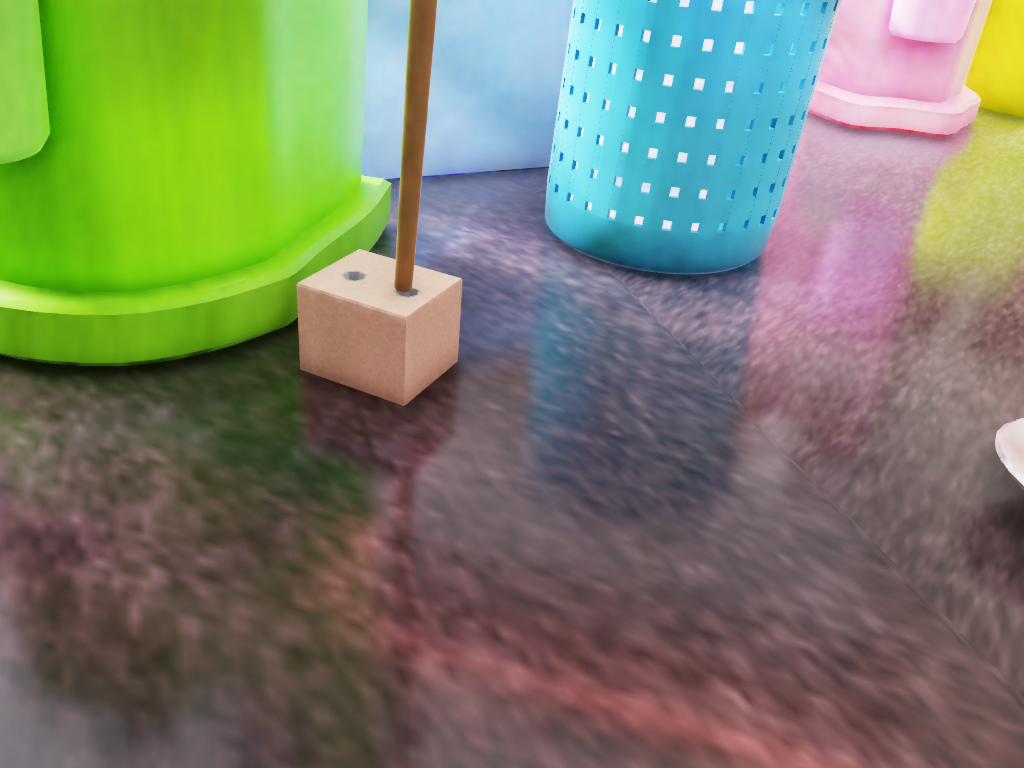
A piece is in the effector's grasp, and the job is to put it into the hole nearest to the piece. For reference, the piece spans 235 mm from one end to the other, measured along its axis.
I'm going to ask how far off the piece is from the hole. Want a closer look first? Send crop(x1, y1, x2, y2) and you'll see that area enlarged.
crop(330, 180, 460, 310)
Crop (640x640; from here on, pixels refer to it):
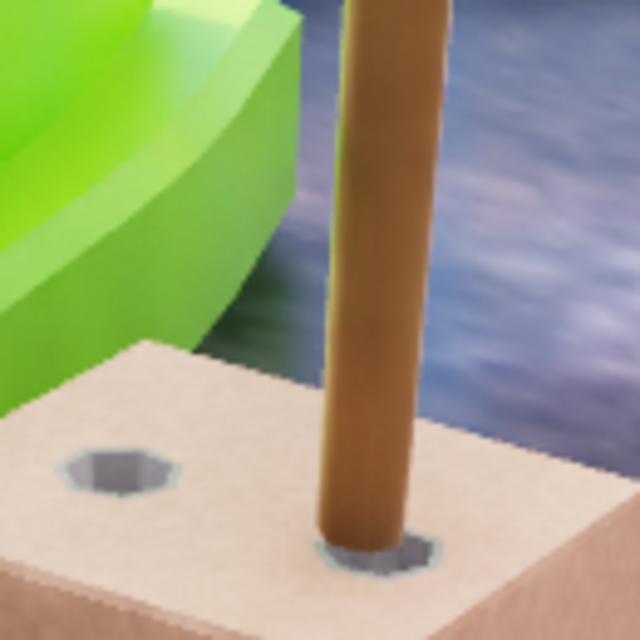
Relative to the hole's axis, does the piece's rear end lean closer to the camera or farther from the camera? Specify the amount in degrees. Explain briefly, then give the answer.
Leading end at (361, 532)
10 mm back along its center line: (375, 348)
If it were straight, that would be at (365, 345)
The difference has a component of 2.5 px closer to the camera
At about 8.16 px/mm, that's 2.5 / 8.16 = 0.3 mm
Its rear end leans asin(0.3 / 10) = 2° that way, so its leading end points farther from the camera
Final answer: Closer, 2°
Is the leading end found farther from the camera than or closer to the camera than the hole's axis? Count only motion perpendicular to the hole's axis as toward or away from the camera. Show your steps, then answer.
Leading end at (361, 532), hole at (379, 550)
Gap along the axis ≈ 0.4 mm
Pushed straight in, it lands at (361, 538)
Its miss has a component of 11.2 px farther from the camera
Scale that way ≈ 8.73 px/mm
Offset = 11.2 / 8.73 = 1.3 mm
Final answer: Farther
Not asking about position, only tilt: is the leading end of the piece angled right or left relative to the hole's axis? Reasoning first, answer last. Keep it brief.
Leading end at (361, 532)
10 mm back along its center line: (375, 348)
If it were straight, that would be at (365, 345)
The difference has a component of 9.4 px right
At about 20.75 px/mm, that's 9.4 / 20.75 = 0.5 mm
Its rear end leans asin(0.5 / 10) = 3° that way, so its leading end points left
Final answer: Left
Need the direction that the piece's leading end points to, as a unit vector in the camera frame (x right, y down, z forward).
[-0.13, 0.84, 0.53]
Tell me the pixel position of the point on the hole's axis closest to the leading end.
(379, 544)
